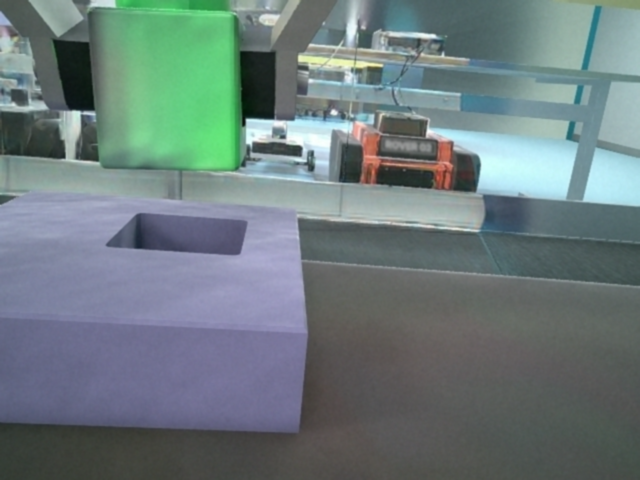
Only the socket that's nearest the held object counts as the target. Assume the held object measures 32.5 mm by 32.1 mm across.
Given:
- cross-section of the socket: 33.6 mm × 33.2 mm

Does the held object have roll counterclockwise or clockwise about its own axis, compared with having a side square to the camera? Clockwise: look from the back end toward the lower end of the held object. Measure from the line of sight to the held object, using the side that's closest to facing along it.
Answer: clockwise

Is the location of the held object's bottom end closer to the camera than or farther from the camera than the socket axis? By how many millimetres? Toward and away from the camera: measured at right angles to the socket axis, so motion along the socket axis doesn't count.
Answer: closer, 3 mm

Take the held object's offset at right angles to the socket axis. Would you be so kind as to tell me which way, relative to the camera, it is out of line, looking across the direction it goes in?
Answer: Toward the camera

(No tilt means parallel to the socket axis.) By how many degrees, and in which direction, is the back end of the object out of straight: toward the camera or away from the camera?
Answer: 2°, away from the camera

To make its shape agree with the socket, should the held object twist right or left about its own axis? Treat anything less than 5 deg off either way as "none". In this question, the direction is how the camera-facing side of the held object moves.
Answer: none

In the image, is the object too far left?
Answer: Yes

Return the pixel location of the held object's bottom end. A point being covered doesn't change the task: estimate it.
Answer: (181, 161)

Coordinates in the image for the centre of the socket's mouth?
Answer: (184, 232)

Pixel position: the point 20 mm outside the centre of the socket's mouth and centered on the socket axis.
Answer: (185, 159)

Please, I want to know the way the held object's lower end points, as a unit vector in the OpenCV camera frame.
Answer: [-0.03, 0.96, 0.28]

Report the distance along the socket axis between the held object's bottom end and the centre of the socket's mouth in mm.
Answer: 20 mm

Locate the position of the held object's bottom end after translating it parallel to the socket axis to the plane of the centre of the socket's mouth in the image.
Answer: (180, 235)
